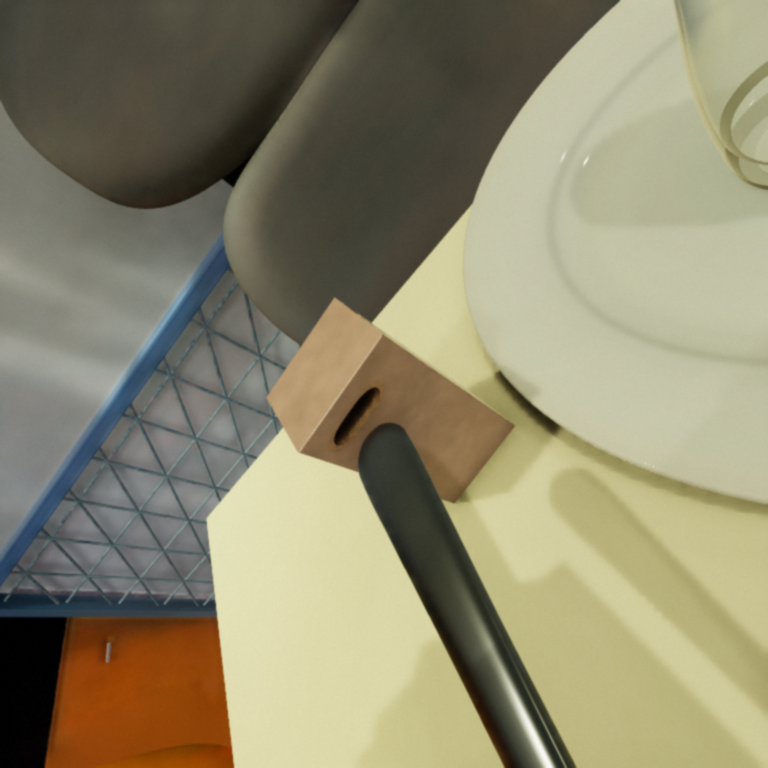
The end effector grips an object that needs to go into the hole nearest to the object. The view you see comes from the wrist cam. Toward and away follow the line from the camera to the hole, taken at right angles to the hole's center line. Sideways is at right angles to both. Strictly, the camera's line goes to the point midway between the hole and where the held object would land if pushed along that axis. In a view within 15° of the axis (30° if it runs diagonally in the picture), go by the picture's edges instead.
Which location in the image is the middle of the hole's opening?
[357, 416]
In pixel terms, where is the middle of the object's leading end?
[371, 432]
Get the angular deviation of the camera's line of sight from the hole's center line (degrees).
43 degrees
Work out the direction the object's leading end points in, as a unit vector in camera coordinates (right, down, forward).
[-0.35, -0.53, 0.77]
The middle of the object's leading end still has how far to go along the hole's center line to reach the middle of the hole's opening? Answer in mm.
11.8 mm
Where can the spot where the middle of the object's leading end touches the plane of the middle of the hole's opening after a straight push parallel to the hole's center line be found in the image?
[354, 413]
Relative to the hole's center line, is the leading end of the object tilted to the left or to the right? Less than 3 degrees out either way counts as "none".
Right
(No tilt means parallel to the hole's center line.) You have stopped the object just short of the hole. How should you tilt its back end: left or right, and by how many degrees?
Right, 9°
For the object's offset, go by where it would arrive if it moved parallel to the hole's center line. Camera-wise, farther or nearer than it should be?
Nearer
